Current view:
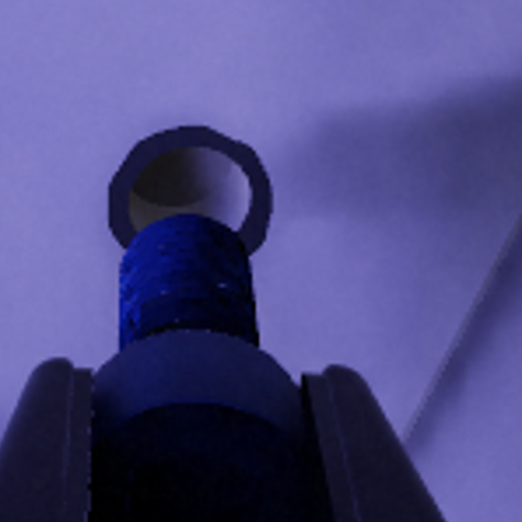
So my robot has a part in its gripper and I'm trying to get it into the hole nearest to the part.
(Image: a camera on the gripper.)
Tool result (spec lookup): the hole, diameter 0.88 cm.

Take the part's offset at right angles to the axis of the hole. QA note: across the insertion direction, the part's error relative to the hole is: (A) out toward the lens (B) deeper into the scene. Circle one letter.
A
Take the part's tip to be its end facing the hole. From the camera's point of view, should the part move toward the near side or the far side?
Toward the far side.
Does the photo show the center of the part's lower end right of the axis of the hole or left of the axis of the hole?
left
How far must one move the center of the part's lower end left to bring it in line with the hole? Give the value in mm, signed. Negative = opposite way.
-1
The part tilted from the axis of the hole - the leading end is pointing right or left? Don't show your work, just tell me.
right
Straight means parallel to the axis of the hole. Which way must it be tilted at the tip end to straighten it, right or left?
left
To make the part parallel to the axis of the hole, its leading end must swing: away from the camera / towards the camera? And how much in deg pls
towards, 2°
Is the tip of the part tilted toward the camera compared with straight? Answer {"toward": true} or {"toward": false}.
{"toward": false}
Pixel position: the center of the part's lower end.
(185, 269)
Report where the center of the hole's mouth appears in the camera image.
(190, 204)
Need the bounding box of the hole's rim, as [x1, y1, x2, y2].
[128, 147, 252, 260]
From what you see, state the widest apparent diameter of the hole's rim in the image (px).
124 px
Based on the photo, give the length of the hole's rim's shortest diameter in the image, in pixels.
112 px
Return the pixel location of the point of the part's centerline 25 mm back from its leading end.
(188, 481)
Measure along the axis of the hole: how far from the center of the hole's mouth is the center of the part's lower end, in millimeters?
17 mm
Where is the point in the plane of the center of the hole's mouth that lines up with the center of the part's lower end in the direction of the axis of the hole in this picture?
(158, 162)
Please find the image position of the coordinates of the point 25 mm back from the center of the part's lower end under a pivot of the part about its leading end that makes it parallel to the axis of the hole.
(241, 483)
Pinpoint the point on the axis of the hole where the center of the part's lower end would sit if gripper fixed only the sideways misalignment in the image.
(221, 315)
